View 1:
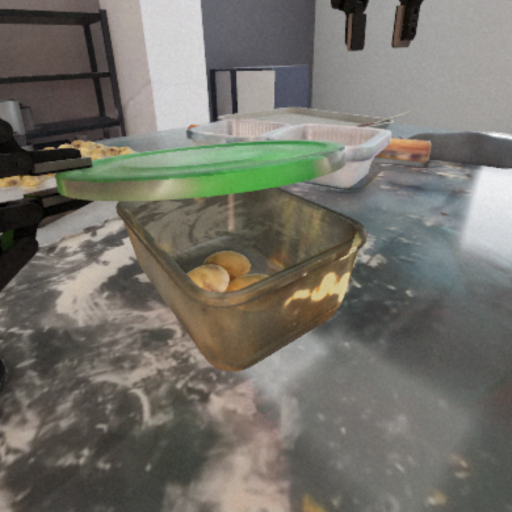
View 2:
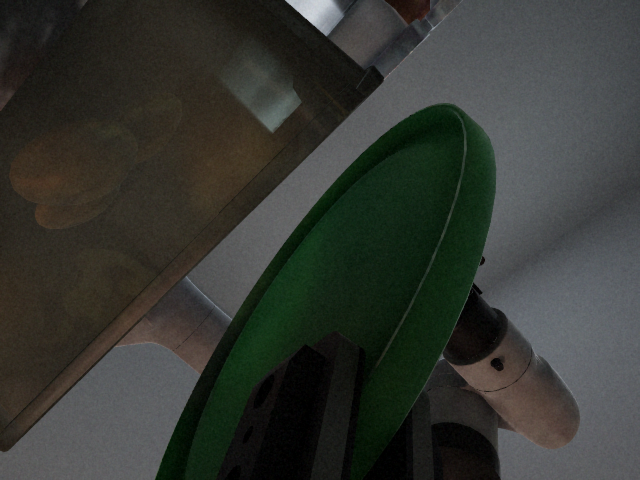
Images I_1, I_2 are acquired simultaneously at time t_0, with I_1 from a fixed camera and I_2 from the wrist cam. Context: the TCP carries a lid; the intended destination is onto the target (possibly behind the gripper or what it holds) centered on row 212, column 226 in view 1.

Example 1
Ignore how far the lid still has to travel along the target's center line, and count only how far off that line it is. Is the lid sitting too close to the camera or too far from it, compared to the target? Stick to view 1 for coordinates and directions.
Too far
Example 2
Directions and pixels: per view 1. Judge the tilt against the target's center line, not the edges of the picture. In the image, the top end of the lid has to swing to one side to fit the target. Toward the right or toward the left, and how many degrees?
Toward the right, 2°
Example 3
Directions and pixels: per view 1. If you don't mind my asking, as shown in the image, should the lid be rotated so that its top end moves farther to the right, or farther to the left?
Its top end should move 2° farther to the right.
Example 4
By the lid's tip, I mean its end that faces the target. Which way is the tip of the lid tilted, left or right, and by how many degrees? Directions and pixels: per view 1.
Right, 2 degrees
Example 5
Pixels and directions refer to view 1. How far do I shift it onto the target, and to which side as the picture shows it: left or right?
13.1 mm to the right
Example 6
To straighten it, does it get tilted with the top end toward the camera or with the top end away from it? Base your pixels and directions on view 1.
Top toward
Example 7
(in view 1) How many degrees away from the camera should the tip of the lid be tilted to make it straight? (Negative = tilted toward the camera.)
9°
